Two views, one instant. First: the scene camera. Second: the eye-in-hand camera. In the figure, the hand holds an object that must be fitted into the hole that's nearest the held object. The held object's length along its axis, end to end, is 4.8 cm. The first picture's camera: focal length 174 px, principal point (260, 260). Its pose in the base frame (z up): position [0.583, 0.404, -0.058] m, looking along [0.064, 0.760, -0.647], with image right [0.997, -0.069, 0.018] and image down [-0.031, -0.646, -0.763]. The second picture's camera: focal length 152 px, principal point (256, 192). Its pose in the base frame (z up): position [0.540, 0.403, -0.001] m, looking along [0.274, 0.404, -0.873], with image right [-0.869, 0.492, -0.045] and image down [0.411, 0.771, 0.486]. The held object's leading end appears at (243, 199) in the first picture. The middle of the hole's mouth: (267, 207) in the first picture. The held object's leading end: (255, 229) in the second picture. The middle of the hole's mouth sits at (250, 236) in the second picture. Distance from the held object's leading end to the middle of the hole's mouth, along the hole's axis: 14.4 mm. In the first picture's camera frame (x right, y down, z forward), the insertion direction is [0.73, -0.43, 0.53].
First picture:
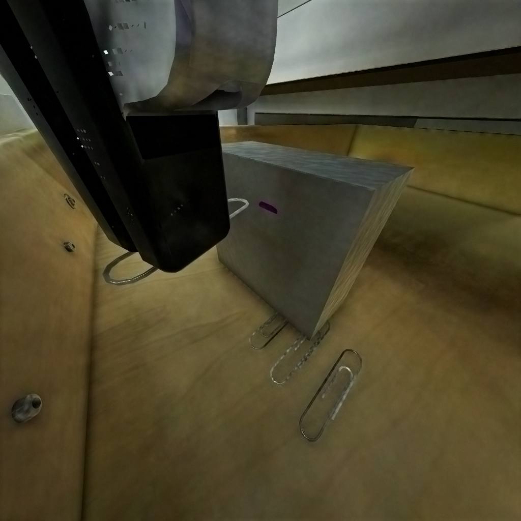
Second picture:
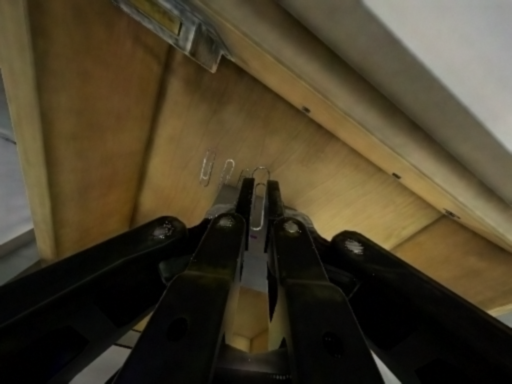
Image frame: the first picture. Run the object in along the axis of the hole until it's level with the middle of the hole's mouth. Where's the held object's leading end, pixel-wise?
(269, 191)
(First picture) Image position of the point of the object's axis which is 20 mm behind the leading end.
(205, 221)
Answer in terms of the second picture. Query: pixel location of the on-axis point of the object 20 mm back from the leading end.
(257, 206)
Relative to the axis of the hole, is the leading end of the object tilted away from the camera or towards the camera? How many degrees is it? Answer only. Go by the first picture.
15 degrees away
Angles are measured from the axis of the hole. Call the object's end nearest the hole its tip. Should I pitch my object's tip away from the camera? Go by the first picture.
No.
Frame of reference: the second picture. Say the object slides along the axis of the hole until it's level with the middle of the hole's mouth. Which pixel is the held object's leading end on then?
(248, 242)
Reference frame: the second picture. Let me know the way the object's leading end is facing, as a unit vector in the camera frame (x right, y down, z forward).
[-0.08, 0.88, 0.48]
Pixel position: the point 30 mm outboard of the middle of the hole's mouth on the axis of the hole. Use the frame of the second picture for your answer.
(264, 208)
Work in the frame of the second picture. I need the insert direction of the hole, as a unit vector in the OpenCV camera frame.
[-0.37, 0.80, 0.47]
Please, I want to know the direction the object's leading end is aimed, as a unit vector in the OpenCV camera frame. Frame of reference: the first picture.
[0.50, -0.57, 0.66]
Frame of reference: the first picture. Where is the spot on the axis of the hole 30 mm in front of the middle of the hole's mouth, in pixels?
(208, 229)
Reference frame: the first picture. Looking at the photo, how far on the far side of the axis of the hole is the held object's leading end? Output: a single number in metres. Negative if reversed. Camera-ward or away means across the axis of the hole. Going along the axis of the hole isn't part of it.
-0.004
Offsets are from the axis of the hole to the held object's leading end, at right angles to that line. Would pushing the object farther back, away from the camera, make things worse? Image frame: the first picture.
No
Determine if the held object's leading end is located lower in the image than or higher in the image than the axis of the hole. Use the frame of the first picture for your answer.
higher
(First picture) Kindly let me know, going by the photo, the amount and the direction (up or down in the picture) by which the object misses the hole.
Up, 6 mm
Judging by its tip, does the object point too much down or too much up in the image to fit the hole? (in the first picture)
up
